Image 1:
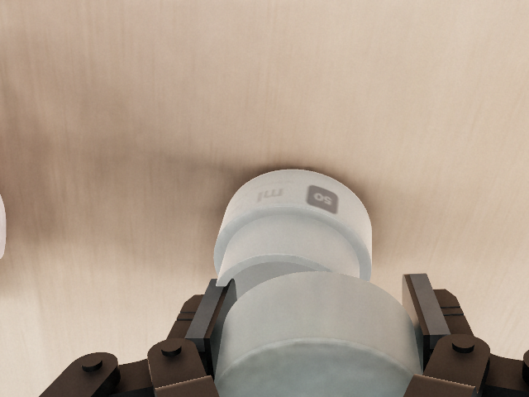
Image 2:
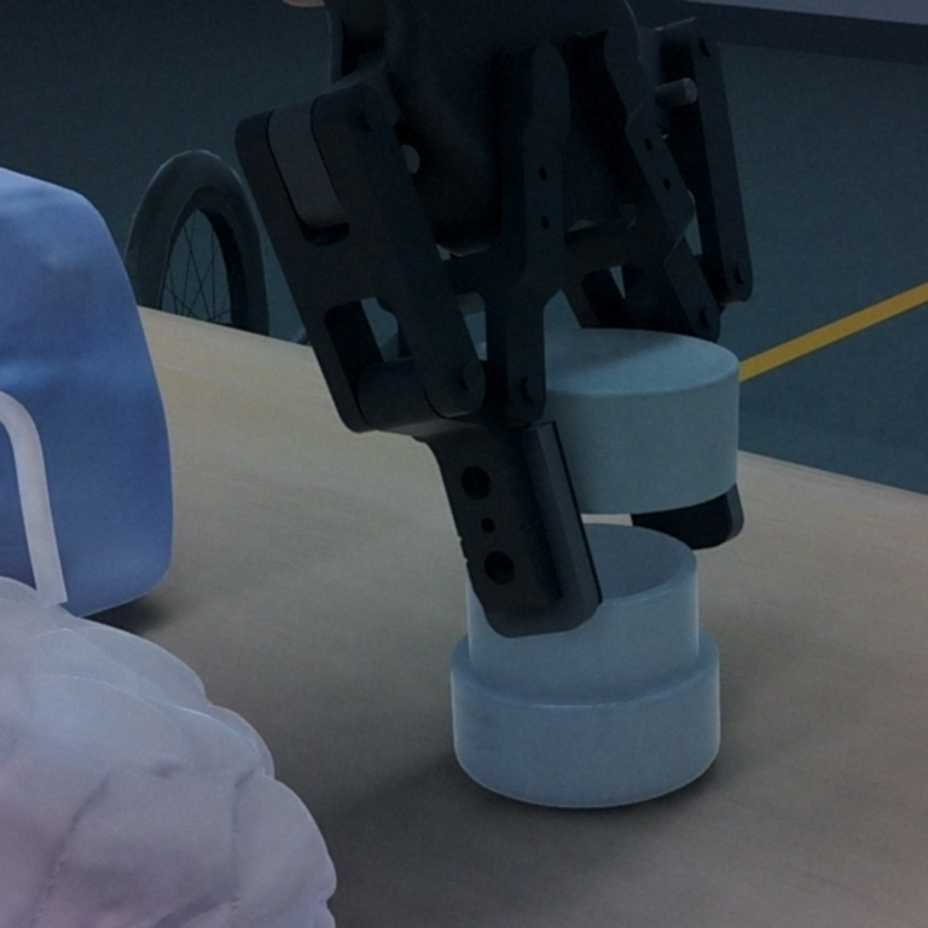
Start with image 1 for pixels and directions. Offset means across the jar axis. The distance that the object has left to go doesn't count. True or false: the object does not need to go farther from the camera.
False

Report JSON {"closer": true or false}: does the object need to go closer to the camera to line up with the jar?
{"closer": false}

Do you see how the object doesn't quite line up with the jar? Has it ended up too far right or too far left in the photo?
It's ended up too far right.

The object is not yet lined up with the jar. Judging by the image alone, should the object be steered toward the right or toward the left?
Toward the left

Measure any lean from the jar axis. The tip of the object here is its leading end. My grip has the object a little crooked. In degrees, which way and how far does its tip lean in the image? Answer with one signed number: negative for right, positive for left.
4°
